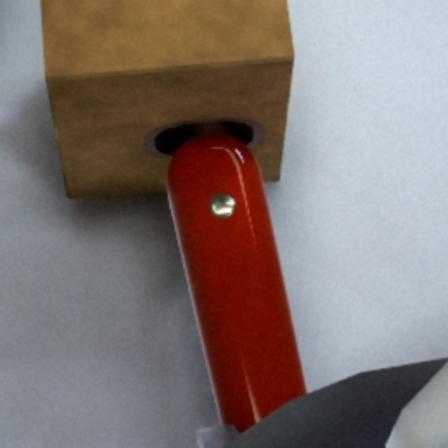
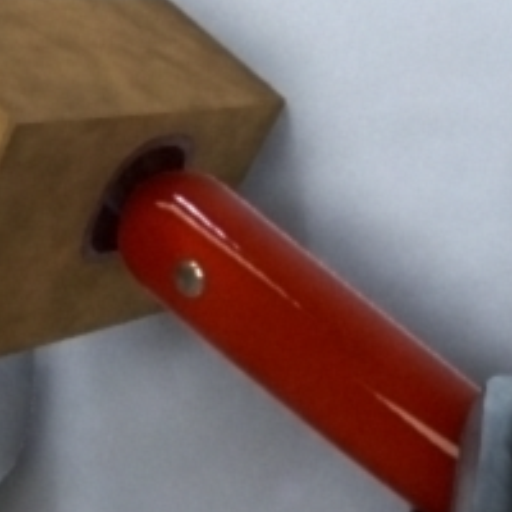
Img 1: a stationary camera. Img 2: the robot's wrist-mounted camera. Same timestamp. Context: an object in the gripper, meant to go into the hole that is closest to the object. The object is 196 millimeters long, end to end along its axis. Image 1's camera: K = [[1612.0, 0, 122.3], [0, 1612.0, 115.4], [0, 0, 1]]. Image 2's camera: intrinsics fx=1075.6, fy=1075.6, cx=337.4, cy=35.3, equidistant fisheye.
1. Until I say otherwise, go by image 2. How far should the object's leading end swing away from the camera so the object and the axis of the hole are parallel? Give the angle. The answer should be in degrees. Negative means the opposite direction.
-3.7
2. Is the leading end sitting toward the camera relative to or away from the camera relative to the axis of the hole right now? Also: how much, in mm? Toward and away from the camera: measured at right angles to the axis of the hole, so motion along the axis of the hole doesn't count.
0 mm
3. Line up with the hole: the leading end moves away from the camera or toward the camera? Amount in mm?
0 mm
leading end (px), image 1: [204, 139]
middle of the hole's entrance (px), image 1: [204, 139]
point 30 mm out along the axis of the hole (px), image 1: [220, 288]
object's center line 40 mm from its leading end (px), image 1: [248, 338]
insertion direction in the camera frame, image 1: [-0.08, -0.90, 0.44]
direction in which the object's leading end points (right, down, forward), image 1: [-0.17, -0.88, 0.45]
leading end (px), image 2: [139, 200]
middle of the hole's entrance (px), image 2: [138, 200]
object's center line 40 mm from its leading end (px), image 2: [355, 376]
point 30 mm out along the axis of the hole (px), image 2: [286, 346]
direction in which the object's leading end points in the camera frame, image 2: [-0.74, -0.47, 0.49]
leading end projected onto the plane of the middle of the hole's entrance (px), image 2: [139, 199]
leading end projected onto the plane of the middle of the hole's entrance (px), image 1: [204, 139]
